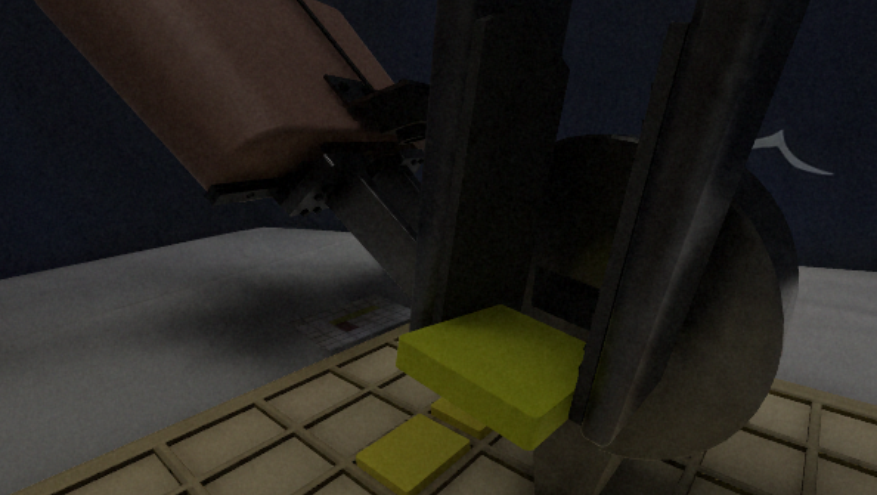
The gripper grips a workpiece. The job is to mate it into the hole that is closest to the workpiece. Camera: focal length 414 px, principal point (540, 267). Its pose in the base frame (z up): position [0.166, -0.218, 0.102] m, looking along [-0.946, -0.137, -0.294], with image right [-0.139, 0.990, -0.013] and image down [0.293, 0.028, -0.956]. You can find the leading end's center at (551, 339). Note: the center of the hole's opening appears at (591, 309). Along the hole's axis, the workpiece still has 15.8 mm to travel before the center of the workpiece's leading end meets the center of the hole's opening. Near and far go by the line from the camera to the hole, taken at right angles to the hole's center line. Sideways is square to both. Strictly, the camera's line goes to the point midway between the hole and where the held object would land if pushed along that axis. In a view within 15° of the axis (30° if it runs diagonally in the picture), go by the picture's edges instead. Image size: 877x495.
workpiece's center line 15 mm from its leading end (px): (502, 365)
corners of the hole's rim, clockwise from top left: (536, 265), (665, 313), (653, 359), (531, 305)
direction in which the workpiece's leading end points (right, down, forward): [0.53, -0.11, 0.84]
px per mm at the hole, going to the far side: 3.8
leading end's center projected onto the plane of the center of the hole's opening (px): (592, 311)
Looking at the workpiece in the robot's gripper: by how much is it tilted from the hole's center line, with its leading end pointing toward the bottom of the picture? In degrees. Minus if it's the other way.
4
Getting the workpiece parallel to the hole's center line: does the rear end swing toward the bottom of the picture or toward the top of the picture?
down
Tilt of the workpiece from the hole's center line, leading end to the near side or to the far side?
far side
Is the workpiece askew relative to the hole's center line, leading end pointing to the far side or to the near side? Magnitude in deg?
8 degrees to the far side
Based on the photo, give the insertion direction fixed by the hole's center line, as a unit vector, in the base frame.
[-0.89, 0.45, 0.00]
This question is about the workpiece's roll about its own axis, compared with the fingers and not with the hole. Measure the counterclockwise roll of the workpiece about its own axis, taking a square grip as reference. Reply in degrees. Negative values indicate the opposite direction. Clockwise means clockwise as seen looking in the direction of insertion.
0
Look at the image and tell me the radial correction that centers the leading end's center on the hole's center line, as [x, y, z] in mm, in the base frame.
[-0.2, -0.4, 0.4]
